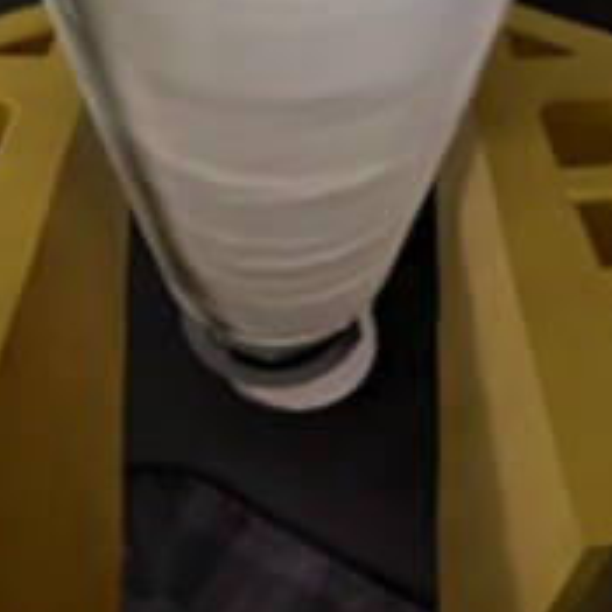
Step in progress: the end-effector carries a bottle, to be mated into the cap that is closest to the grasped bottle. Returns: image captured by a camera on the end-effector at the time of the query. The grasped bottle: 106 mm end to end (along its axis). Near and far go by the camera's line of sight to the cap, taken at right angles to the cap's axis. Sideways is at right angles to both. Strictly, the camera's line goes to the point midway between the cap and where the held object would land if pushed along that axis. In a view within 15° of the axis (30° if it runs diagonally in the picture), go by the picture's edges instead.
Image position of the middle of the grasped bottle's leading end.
(271, 295)
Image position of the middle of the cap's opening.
(275, 300)
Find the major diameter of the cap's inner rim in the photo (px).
154 px
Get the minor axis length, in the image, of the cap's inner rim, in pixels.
137 px
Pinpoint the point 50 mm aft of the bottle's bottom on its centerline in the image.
(276, 140)
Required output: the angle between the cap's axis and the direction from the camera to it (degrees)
16.7°
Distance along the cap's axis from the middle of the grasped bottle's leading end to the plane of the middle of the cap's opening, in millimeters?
3.6 mm
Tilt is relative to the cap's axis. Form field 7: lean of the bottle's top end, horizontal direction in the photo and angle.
Right, 6.7°
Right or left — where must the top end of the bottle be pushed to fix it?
It must be pushed to the left.
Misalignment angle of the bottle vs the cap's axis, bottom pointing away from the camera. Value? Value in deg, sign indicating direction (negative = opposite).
3.1
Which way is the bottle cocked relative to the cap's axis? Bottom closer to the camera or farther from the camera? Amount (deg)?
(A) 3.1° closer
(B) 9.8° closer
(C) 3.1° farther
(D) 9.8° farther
C
